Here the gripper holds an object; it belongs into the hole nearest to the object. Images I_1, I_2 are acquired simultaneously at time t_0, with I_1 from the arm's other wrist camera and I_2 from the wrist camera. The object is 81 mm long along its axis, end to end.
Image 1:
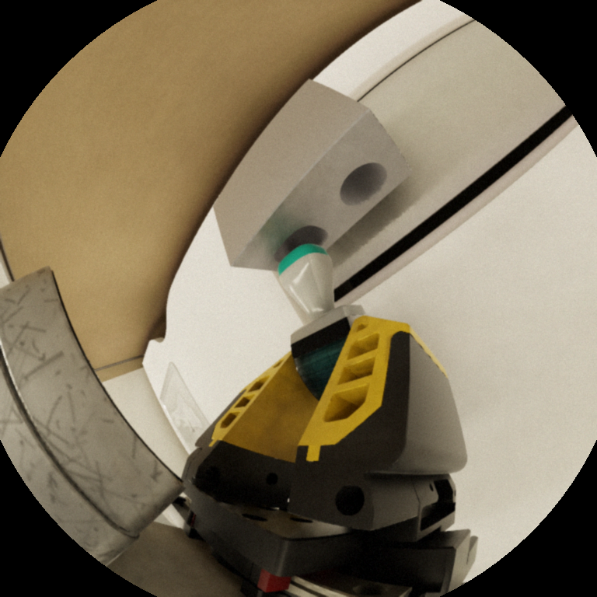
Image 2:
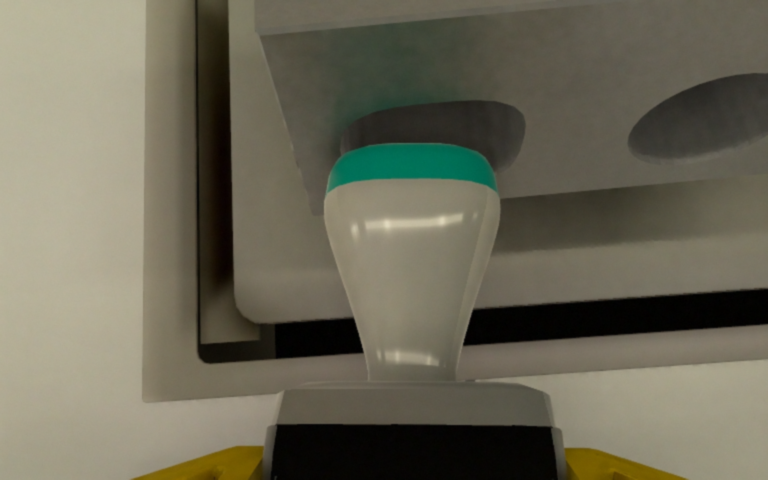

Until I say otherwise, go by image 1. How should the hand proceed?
Swing the object's rear end 5° to the right and 2° nearer to the camera, pivoting on its leading end. Shift the object 0.31 cm to the right and 0.22 cm nearer to the camera. Then slide it straight in.
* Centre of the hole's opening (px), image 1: (301, 246)
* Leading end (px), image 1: (299, 254)
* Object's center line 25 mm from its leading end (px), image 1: (315, 295)
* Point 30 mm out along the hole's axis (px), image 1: (326, 293)
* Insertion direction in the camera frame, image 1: [-0.39, -0.85, 0.36]
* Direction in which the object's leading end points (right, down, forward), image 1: [-0.32, -0.89, 0.31]
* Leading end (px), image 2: (411, 166)
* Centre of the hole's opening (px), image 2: (432, 150)
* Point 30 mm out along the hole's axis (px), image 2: (455, 323)
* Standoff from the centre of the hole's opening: 0.26 cm
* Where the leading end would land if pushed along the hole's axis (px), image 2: (409, 153)
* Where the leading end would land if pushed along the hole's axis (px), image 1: (297, 251)
